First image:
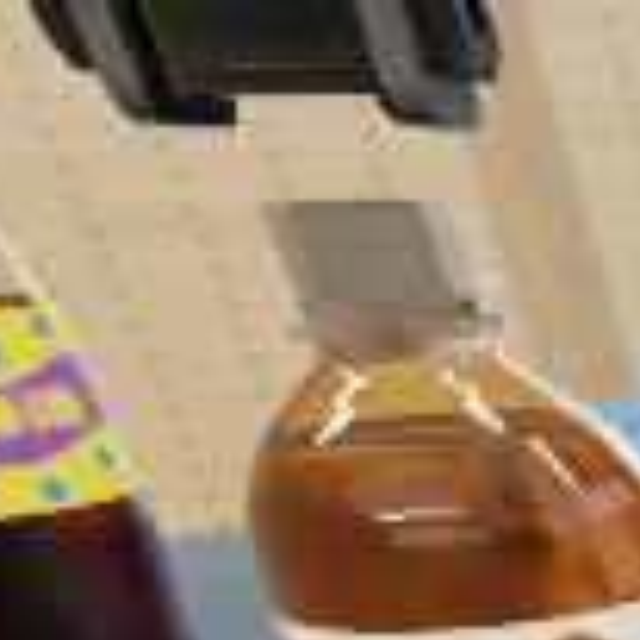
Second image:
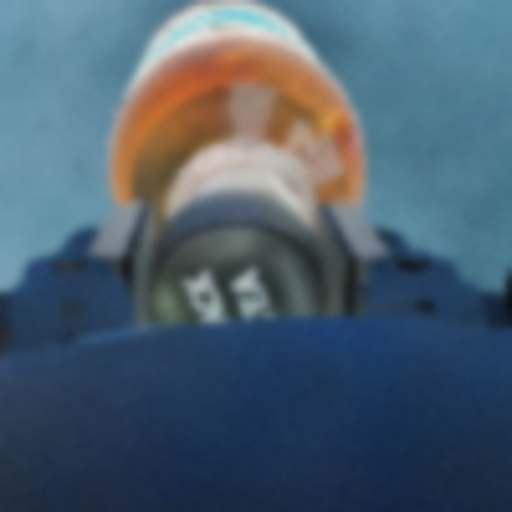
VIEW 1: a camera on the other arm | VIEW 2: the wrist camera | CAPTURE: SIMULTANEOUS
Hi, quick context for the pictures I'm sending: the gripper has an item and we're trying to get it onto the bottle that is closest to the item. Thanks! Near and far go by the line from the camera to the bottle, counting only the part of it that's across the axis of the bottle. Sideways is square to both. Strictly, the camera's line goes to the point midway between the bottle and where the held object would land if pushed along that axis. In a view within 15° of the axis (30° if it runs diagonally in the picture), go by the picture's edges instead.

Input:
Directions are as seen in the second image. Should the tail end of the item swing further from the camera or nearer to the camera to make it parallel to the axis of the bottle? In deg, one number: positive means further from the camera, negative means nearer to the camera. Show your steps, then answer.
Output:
If it were straight, the item would be seen about 22° from end-on
It's seen about 23° from end-on
Its tail end leans 23 - 22 = 1° further from the camera, so its leading end points nearer to the camera
Answer: -1
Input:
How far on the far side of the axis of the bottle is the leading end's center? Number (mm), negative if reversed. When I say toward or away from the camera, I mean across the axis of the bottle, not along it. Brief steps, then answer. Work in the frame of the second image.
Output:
The second image: leading end at (235,267), bottle at (245,244)
The first image: leading end at (298,92), bottle at (354,201)
Let g be the gap along the axis, d the offset away from the second image's camera, and s the offset to the right in the second image
s ≈ -2.3 mm
In the second image it looks 3.9 mm out along the axis: 0.35 g + 0.94 d + 0.02 s = 3.9
In the first image it looks 14.7 mm out along the axis: 1.0 g - 0.04 d - 0.01 s = 14.7
Solving: g = 14.6 mm, d = -1.2 mm
Answer: -1.2
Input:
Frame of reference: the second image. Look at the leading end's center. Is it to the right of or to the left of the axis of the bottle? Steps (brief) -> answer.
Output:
Leading end at (235,267), bottle at (245,244)
Gap along the axis ≈ 14.6 mm
Pushed straight on, it lands at (233,239)
Its miss has a component of 12.1 px to the left
Scale that way ≈ 5.19 px/mm
Offset = 12.1 / 5.19 = 2.3 mm
Answer: left
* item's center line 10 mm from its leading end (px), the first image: (266,13)
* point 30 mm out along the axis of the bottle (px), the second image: (253,307)
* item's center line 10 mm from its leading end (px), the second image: (235,290)
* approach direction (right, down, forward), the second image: [-0.03, -0.21, 0.98]
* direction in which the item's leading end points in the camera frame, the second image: [-0.01, -0.24, 0.97]
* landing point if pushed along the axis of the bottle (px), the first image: (339,201)
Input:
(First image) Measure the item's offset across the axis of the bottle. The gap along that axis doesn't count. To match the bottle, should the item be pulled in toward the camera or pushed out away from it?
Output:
Pulled in
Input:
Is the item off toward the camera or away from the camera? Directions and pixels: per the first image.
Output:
away from the camera
